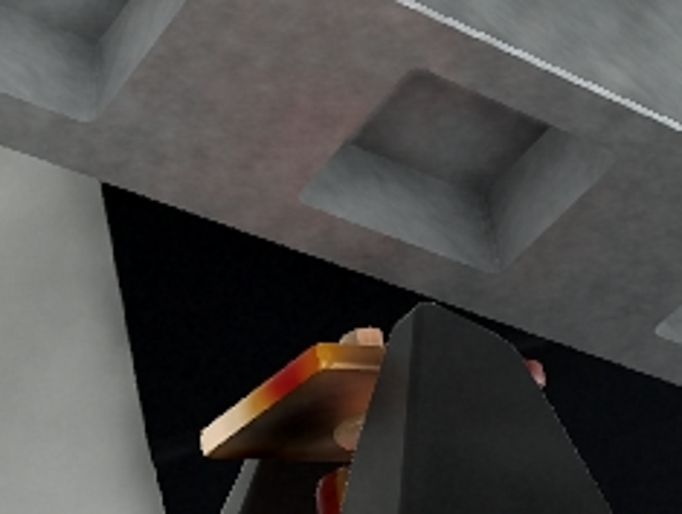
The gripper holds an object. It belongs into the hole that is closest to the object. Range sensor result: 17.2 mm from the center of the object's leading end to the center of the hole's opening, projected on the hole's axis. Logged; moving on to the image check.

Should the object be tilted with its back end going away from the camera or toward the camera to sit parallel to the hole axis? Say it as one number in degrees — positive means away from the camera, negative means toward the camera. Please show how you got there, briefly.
Leading end at (361, 336)
10 mm back along its center line: (381, 443)
If it were straight, that would be at (371, 432)
The difference has a component of 16.8 px away from the camera
At about 6.54 px/mm, that's 16.8 / 6.54 = 2.6 mm
Its back end leans asin(2.6 / 10) = 15° that way, so its leading end points toward the camera
Answer: -15
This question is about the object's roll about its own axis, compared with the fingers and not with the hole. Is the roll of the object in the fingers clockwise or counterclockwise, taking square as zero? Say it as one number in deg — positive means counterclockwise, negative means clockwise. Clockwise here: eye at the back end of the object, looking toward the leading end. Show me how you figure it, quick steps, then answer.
Across its leading end, its midline runs from (344, 335) to (377, 338)
Square in the fingers, that would run from (345, 334) to (377, 338)
So it's rolled about 1° counterclockwise
Answer: 1
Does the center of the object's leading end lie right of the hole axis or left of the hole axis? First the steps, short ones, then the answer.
Leading end at (361, 336), hole at (458, 177)
Gap along the axis ≈ 17.2 mm
Pushed straight in, it lands at (345, 195)
Its miss has a component of 114.1 px left
Scale that way ≈ 9.96 px/mm
Offset = 114.1 / 9.96 = 11.5 mm
Answer: Left
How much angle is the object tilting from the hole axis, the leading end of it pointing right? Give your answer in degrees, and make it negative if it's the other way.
-4
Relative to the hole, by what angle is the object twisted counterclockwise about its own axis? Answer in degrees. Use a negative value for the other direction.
1
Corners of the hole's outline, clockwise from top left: (412, 64), (622, 155), (497, 276), (292, 200)
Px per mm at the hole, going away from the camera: 6.7
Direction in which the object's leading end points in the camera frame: [-0.20, -0.79, 0.57]
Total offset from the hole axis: 11.5 mm
